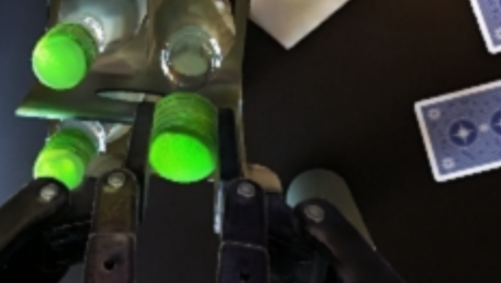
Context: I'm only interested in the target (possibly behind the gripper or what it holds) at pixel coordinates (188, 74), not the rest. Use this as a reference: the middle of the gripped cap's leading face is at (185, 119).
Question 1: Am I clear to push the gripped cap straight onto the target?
Not yet. Swing the gripped cap's back end 2 degrees left and 15 degrees toward the camera, pivoting on its leading end. Move the gripped cap 5.9 mm toward the camera. Then slide it straight on.
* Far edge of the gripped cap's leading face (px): (181, 146)
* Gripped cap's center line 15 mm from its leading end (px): (183, 150)
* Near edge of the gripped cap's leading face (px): (188, 91)
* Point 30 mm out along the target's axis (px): (185, 104)
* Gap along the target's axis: 29.9 mm
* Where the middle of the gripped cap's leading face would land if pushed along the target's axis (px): (188, 87)
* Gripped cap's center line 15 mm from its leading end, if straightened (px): (182, 139)
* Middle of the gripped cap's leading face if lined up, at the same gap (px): (185, 104)
